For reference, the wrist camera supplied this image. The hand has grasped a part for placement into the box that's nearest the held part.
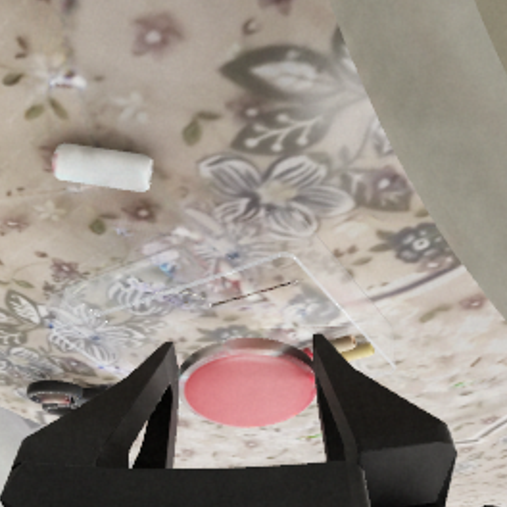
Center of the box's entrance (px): (224, 356)
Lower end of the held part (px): (247, 379)
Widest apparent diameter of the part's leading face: 141 px
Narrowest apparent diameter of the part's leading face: 81 px
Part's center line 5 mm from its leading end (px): (248, 391)
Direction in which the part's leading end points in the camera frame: [-0.05, -0.53, 0.84]
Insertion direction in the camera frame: [0.04, -0.66, 0.75]
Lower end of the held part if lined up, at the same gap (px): (221, 393)
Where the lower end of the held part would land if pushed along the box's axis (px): (250, 341)
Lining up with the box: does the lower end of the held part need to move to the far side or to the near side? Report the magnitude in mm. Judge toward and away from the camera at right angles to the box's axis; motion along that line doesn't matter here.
12.8 mm to the far side
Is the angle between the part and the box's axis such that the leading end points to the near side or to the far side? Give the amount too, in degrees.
9 degrees to the far side
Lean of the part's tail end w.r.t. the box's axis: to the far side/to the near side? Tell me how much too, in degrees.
9 degrees to the near side
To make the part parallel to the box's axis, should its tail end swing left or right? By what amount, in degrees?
5 degrees left
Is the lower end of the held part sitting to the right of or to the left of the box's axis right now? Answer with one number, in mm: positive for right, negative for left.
8.8
